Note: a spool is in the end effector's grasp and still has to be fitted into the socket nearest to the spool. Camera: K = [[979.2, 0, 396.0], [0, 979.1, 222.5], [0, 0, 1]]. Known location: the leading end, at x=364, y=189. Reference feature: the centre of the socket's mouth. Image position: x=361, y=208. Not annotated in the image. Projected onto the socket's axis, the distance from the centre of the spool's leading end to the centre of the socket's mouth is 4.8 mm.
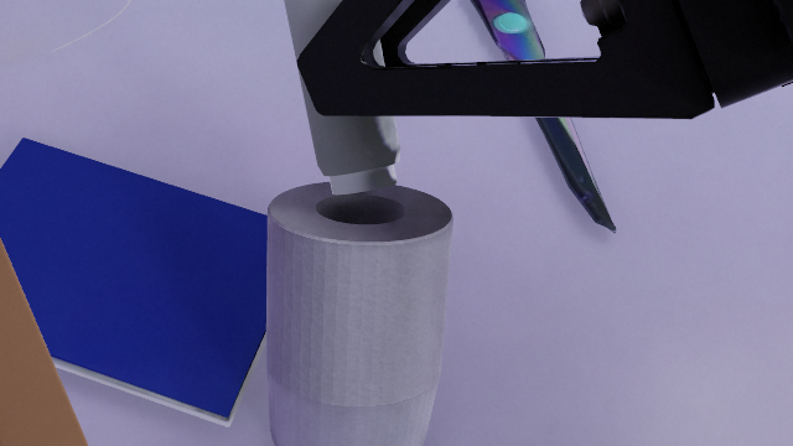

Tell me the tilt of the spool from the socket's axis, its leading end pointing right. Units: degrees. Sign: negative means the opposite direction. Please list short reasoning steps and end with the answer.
Leading end at x=364, y=189
30 mm back along its center line: x=338, y=52
If it were straight, that would be at x=371, y=52
The difference has a component of 33.2 px left
At about 4.72 px/mm, that's 33.2 / 4.72 = 7.0 mm
Its rear end leans asin(7.0 / 30) = 13° that way, so its leading end points right
So: +13

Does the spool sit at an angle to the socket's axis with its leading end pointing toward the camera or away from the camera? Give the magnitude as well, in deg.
12° toward

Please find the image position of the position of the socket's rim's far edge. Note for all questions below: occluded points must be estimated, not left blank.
x=361, y=194

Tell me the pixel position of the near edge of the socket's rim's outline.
x=360, y=224

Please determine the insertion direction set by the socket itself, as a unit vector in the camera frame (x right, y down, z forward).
[-0.06, 0.94, 0.34]

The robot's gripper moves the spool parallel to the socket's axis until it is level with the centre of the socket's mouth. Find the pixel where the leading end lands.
x=363, y=209
